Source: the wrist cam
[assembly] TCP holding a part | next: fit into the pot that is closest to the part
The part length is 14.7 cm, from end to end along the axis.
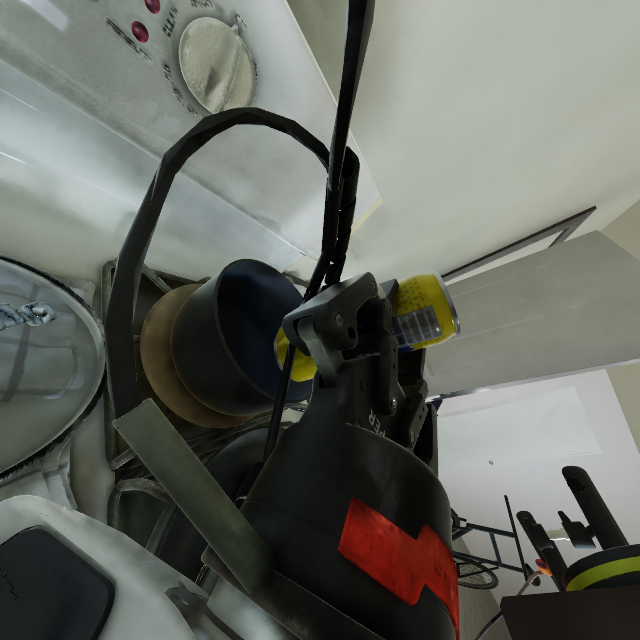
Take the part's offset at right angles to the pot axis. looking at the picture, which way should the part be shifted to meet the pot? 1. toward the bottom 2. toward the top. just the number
2
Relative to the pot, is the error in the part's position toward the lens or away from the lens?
Toward the lens
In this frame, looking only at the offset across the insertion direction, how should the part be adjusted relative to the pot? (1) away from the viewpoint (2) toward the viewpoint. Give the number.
1
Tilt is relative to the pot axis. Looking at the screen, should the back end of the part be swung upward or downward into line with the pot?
upward
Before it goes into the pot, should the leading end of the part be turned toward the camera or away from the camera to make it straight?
away
